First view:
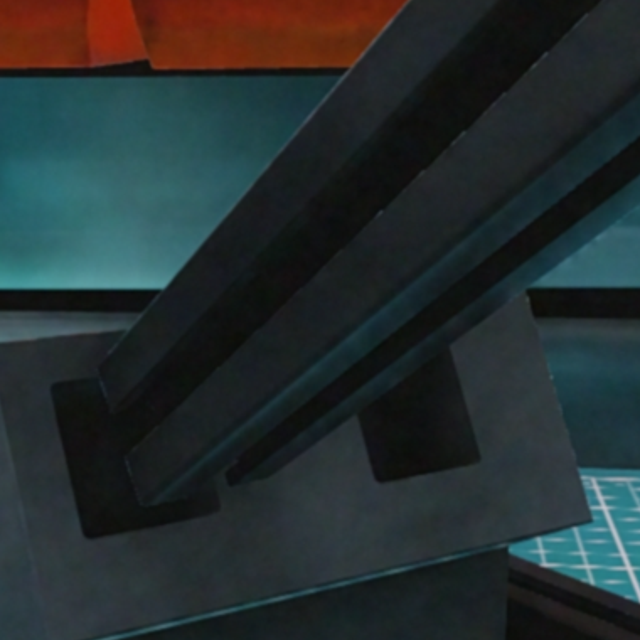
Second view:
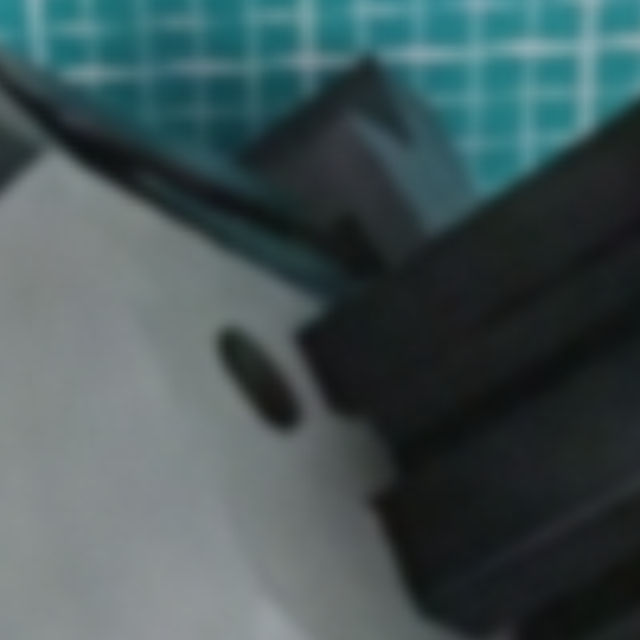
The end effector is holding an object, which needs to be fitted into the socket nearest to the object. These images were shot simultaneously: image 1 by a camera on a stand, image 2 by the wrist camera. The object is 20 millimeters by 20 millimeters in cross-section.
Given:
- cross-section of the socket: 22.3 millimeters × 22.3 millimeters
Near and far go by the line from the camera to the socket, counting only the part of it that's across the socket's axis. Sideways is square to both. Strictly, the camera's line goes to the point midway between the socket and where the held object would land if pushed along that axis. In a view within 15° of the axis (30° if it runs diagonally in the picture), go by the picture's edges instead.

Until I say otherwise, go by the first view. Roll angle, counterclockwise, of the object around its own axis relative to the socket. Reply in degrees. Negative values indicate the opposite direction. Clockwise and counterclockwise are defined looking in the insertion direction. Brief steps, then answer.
Across its leading end, its midline runs from [162, 352] to [209, 491]
Matched to the socket, that would run from [165, 351] to [207, 492]
So it's rolled about 2° counterclockwise
Answer: 2
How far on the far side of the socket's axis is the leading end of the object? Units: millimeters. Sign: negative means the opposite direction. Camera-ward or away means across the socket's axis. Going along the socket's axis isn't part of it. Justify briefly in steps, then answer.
The first view: leading end at [185, 421], socket at [137, 449]
The second view: leading end at [276, 290], socket at [330, 313]
Let g be the gap along the axis, d the offset away from the first view's camera, and s the offset downward in the first view
s ≈ -0.2 mm
In the first view it looks 7.4 mm out along the axis: 0.49 g + 0.87 d = 7.4
In the second view it looks 0.0 mm across the axis (down is positive): 0.95 d - 0.33 s = 0.0
Solving: g = 15.2 mm, d = -0.1 mm
Answer: -0.1
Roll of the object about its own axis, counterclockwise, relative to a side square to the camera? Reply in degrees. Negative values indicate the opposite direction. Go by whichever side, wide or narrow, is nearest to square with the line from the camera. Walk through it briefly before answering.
Across its leading end, its midline runs from [162, 352] to [209, 491]
Square to the camera, that would run from [134, 365] to [237, 476]
So it's rolled about 28° clockwise
Answer: -28
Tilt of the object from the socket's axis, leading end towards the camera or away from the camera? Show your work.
If it were straight, the object would be seen about 32° from end-on
It's seen about 31° from end-on
Its tail end leans 32 - 31 = 1° towards the camera, so its leading end points away from the camera
Answer: away
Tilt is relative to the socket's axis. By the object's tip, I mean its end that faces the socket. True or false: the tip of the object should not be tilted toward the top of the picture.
False
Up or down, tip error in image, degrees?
Down 7°
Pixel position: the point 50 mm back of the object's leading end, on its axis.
[369, 252]
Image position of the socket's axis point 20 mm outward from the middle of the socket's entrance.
[204, 413]
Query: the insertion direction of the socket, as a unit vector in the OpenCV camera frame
[-0.49, 0.28, 0.83]
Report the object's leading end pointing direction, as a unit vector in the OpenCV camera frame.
[-0.40, 0.38, 0.84]
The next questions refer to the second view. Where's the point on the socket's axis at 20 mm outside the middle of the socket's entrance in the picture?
[256, 281]
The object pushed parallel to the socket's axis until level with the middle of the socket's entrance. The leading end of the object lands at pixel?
[331, 313]
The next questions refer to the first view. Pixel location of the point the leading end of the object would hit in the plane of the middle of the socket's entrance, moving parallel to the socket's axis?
[136, 448]
